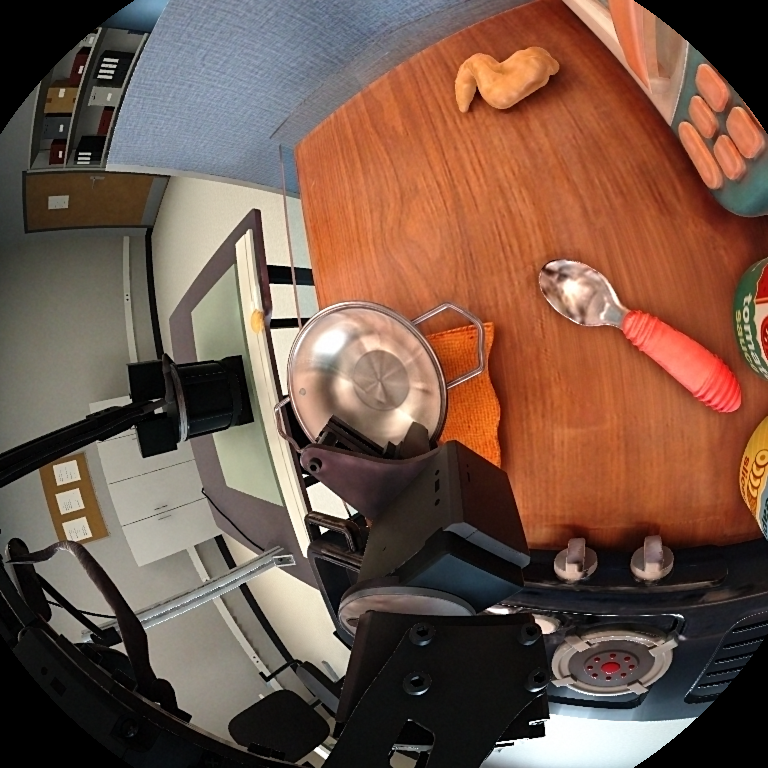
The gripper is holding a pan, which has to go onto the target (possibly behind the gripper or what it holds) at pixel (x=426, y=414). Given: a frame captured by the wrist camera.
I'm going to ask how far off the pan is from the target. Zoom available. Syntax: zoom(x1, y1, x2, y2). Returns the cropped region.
zoom(140, 180, 610, 650)
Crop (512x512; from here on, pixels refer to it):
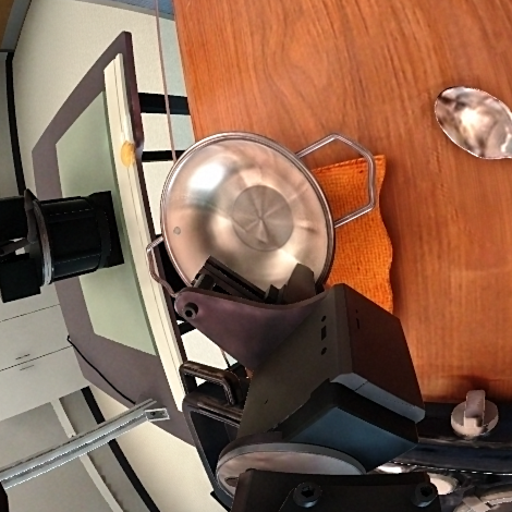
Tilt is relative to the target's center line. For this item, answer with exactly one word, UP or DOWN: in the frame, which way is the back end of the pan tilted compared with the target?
DOWN
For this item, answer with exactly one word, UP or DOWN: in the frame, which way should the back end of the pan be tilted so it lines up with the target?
UP
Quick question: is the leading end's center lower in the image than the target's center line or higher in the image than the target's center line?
higher
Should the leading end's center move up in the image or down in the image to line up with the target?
down
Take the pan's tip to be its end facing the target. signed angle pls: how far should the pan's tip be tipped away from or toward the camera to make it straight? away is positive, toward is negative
-11°
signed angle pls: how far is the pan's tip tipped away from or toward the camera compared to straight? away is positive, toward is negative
+11°
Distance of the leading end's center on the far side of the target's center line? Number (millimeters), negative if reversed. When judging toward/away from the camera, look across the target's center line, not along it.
+6.5
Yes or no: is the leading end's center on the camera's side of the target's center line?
no
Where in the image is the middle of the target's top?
[312, 255]
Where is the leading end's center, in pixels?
[262, 218]
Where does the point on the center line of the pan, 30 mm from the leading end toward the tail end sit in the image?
[236, 233]
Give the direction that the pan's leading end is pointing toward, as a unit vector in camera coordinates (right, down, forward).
[0.42, -0.25, 0.87]
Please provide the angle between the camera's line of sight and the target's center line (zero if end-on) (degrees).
34 deg
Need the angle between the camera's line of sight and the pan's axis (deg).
30 deg
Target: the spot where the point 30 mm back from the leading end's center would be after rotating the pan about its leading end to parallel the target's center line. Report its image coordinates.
[224, 228]
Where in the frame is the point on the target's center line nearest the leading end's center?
[288, 266]
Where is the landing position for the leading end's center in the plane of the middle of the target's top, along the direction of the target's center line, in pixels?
[288, 212]
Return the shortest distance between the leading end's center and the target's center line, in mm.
30.4 mm
